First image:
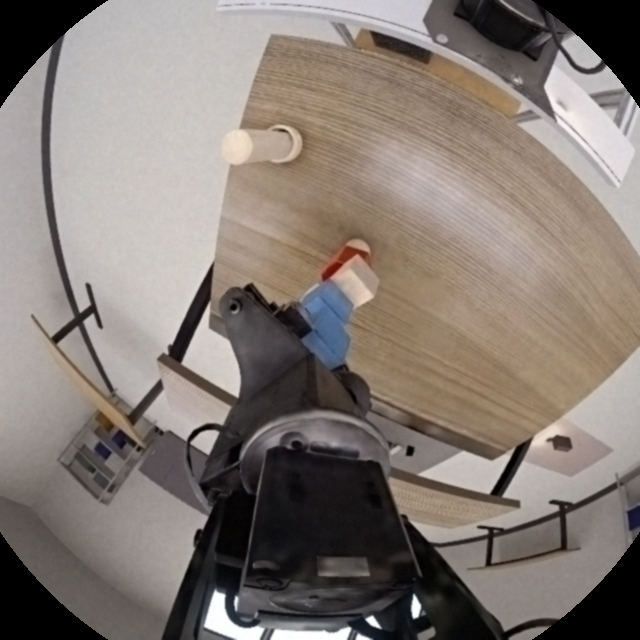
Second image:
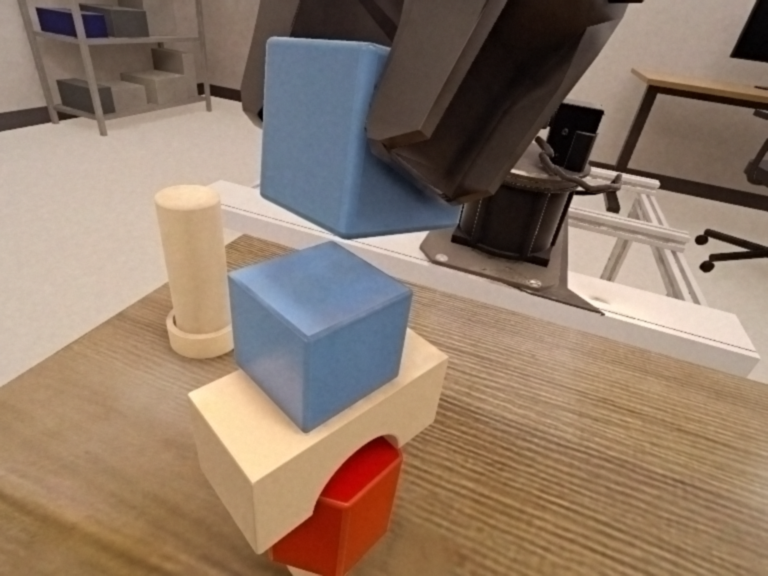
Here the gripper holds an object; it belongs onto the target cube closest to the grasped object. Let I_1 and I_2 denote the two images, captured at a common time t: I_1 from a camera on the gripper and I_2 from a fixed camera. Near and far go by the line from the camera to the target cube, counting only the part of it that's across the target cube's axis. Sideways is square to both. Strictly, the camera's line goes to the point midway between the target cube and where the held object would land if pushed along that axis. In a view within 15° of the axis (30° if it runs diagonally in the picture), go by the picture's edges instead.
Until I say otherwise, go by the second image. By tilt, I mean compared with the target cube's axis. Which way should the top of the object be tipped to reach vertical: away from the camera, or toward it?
toward
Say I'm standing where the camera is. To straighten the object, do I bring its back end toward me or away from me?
Toward
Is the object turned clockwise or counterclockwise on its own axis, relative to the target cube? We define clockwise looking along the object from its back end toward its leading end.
clockwise
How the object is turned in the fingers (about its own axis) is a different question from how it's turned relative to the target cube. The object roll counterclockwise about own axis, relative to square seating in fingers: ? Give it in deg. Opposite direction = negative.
0
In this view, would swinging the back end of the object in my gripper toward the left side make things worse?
No
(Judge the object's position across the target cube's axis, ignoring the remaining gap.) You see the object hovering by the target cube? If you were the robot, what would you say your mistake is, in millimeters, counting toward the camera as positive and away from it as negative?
-1.3 mm
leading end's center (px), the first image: [321, 333]
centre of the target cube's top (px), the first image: [318, 319]
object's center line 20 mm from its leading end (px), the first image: [312, 348]
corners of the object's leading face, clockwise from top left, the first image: [290, 326], [325, 304], [352, 339], [317, 358]
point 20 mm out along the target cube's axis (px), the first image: [309, 336]
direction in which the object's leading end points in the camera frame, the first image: [0.26, -0.43, 0.86]
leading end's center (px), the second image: [359, 213]
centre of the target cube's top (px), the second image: [321, 280]
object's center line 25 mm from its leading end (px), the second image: [377, 80]
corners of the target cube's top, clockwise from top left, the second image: [224, 271], [332, 237], [416, 290], [306, 342]
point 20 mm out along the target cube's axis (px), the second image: [325, 194]
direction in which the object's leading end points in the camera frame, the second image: [-0.16, 0.91, 0.39]
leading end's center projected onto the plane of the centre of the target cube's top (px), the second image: [353, 279]
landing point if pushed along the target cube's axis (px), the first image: [327, 319]
